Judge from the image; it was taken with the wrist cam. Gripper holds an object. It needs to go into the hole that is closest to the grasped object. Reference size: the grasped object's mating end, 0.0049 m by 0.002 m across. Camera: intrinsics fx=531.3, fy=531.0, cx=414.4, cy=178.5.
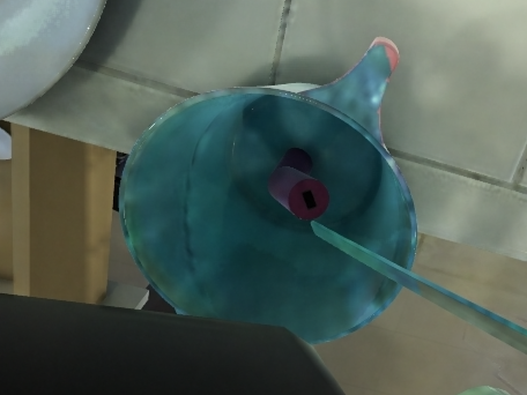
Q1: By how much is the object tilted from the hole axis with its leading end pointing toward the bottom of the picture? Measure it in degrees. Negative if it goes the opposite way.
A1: 1

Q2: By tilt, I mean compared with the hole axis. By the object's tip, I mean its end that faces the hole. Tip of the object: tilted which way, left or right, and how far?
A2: 6° to the left

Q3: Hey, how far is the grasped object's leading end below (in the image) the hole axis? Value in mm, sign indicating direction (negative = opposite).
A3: 7.6

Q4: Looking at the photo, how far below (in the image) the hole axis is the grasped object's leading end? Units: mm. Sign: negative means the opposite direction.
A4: 7.6

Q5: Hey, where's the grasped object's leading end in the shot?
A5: (314, 227)

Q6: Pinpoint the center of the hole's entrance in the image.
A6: (309, 199)

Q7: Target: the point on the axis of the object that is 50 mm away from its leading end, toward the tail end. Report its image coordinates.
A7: (390, 266)

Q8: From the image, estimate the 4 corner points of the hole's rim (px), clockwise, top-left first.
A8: (302, 193), (310, 190), (316, 205), (308, 209)

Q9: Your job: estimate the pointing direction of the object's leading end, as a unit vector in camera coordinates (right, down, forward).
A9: [-0.53, -0.11, 0.84]

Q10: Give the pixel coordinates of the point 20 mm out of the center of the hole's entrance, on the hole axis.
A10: (326, 211)

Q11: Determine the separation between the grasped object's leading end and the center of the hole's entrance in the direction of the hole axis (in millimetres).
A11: 7.8 mm

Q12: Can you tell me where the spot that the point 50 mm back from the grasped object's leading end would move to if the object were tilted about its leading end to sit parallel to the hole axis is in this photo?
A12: (370, 273)

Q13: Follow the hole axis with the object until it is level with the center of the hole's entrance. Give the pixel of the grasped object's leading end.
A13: (307, 222)
